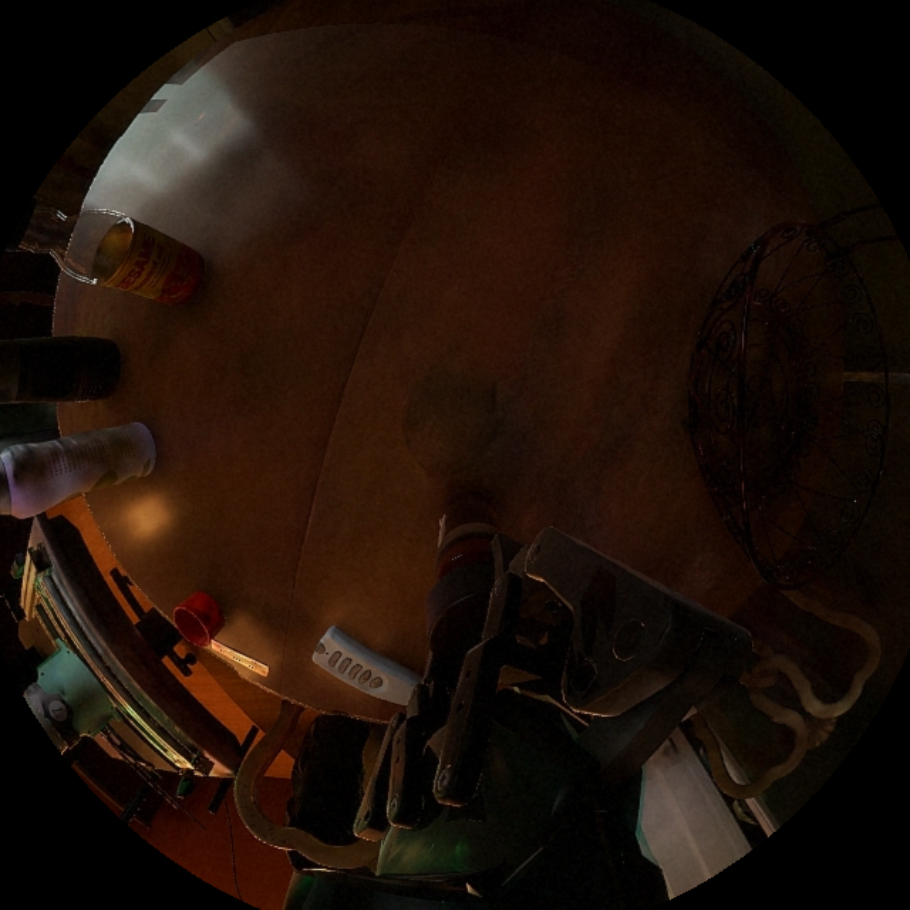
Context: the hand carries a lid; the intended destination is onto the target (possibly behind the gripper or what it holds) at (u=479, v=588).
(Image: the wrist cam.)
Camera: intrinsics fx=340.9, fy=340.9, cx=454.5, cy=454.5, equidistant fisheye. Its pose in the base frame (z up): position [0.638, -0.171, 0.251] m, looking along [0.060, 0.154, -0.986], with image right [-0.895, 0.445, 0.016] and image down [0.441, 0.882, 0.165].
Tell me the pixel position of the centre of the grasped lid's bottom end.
(482, 603)
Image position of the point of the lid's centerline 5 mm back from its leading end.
(484, 611)
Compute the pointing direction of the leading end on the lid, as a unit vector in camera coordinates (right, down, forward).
[-0.14, -0.32, 0.94]
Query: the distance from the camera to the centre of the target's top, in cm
16.4 cm
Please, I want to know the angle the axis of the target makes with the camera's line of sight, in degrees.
32°
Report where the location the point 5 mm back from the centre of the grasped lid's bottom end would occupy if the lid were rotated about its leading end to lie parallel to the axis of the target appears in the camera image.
(483, 610)
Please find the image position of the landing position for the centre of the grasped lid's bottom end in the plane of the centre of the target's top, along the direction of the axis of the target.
(479, 588)
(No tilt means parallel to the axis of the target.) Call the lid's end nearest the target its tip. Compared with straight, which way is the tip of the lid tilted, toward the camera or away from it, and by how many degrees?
Toward the camera, 10°
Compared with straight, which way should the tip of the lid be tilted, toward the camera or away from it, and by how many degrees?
Away from the camera, 10°
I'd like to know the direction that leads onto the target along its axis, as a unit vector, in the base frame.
[0.00, 0.00, -1.00]
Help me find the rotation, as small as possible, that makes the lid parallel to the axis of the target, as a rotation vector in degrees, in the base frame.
[12, 2, 0]
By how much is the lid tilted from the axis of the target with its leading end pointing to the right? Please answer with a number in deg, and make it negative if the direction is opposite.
-6
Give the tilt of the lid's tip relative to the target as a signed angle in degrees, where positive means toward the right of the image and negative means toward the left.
-6°
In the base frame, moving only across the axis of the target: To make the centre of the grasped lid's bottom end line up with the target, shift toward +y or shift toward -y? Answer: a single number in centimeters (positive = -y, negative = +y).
-0.02
